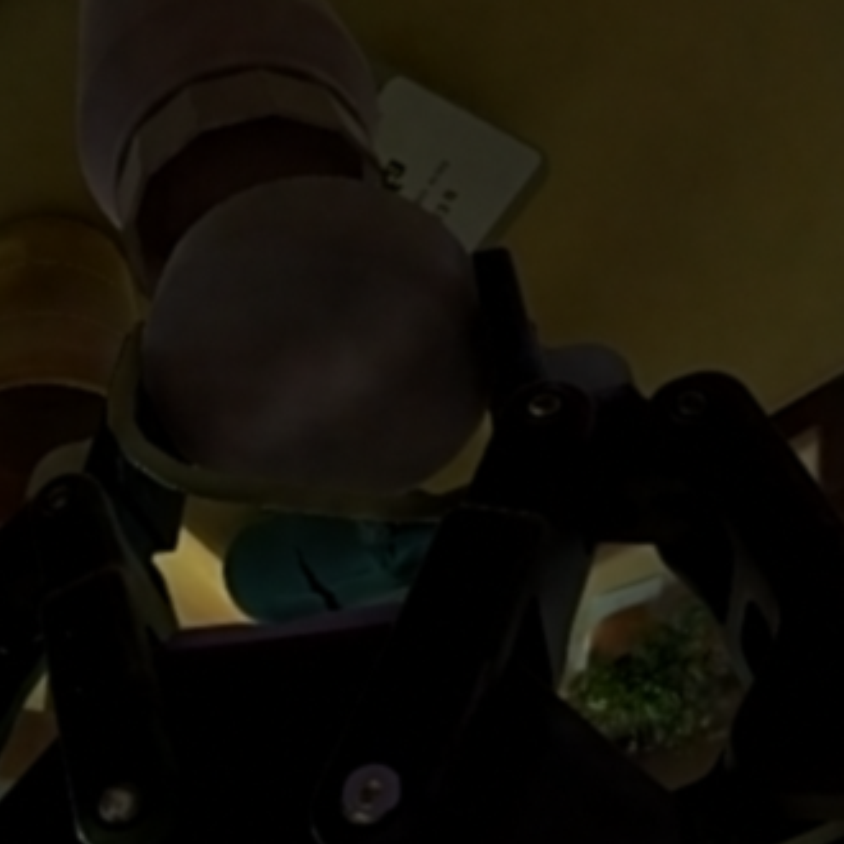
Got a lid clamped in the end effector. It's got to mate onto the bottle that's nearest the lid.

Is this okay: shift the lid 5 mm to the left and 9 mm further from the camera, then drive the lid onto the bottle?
No. That move goes the wrong way. Tilt the lid's back end 13 degrees to the right and 9 degrees further from the camera, pivoting on its leading end. Move the lid 5 mm to the left and 9 mm nearer to the camera. Then push it straight on.
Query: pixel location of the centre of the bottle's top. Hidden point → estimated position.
(261,233)
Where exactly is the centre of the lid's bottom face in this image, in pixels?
(321,325)
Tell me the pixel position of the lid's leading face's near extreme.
(281,177)
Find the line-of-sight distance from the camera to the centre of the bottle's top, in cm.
17.4 cm
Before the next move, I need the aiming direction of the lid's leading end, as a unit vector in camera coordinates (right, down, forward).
[0.06, -0.57, 0.82]
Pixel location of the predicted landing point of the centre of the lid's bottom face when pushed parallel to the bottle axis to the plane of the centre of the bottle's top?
(298,258)
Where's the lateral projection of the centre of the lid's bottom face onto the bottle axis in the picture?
(281,299)
